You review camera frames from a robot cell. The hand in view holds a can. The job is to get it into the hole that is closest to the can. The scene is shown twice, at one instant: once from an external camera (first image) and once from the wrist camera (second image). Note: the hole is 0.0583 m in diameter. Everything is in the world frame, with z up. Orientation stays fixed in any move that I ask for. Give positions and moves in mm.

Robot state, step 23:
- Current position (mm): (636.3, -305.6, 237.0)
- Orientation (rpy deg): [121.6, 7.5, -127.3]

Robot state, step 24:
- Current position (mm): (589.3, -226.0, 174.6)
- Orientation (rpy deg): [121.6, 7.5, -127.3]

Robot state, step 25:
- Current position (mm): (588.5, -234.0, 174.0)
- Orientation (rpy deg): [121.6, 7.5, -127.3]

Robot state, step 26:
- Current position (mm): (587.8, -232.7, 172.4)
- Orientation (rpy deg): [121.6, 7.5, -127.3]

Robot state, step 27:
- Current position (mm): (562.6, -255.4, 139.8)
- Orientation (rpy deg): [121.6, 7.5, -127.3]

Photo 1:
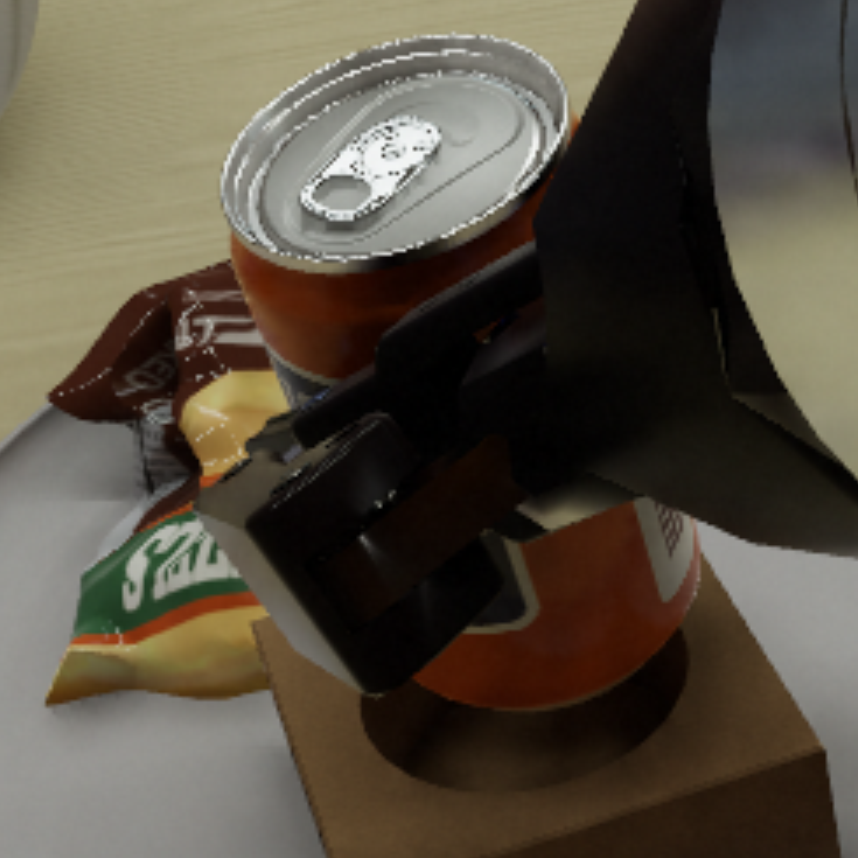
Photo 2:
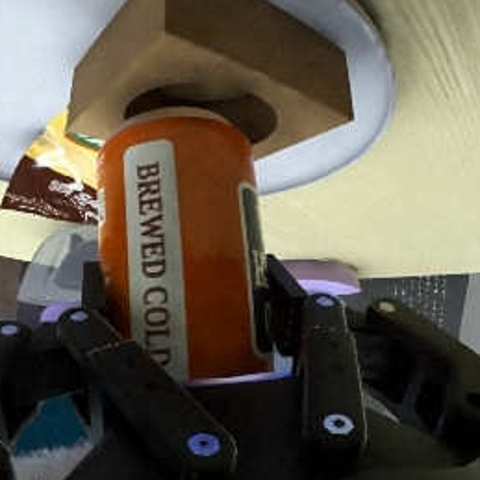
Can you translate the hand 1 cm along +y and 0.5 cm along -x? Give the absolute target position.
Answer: (557.6, -245.4, 139.8)
